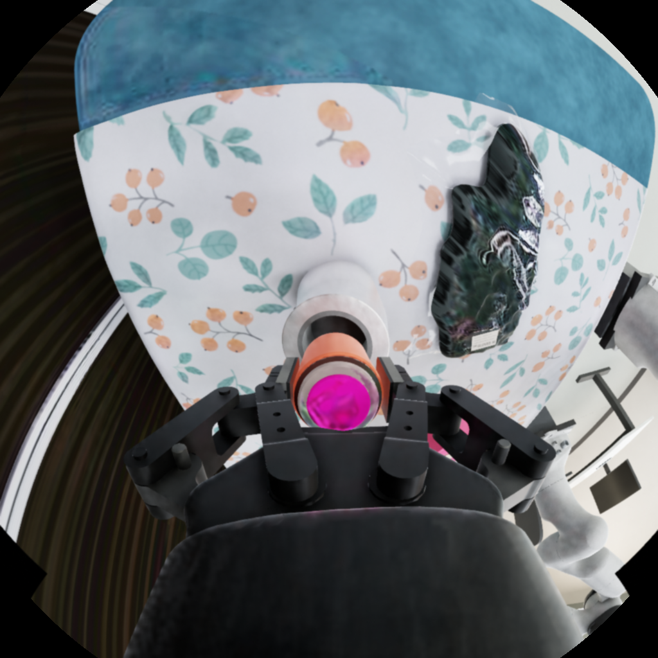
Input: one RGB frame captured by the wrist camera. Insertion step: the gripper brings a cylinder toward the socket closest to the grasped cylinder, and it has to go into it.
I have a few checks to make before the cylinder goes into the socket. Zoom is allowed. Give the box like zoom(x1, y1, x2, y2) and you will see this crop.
zoom(230, 280, 440, 490)
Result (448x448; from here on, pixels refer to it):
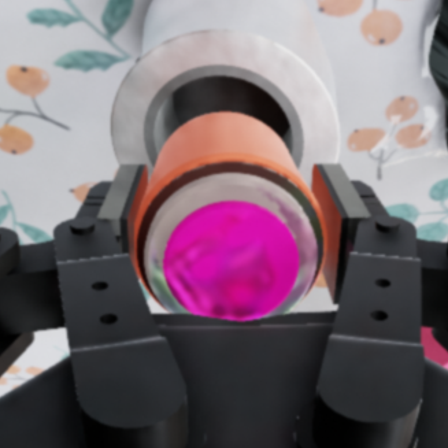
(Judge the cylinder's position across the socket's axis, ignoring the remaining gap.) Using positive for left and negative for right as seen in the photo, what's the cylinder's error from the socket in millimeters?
-4.0 mm
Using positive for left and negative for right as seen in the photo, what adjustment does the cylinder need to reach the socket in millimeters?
+4.0 mm
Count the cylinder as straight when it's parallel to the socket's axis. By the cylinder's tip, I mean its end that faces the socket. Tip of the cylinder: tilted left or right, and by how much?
Left by 5°
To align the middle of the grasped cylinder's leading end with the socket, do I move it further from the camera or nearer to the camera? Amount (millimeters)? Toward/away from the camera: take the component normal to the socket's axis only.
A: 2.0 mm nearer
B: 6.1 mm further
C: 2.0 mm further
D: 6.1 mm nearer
A
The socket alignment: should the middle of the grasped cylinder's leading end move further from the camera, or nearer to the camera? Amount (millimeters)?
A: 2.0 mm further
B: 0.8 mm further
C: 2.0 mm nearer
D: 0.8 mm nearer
C
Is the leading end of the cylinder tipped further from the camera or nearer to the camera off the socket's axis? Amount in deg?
Further, 15 degrees
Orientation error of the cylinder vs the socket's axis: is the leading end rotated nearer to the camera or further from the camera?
Further
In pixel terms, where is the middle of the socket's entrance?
[222, 142]
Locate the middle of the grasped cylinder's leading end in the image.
[225, 182]
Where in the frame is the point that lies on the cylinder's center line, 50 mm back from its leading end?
[228, 249]
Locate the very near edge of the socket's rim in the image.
[238, 78]
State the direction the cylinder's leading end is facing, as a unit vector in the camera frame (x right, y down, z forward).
[0.01, -0.18, 0.98]
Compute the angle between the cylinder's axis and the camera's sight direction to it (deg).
18 degrees
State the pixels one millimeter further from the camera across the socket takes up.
2.6
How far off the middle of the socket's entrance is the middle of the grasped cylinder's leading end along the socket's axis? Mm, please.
20.9 mm
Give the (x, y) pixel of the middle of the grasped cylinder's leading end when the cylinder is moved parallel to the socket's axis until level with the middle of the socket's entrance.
[232, 149]
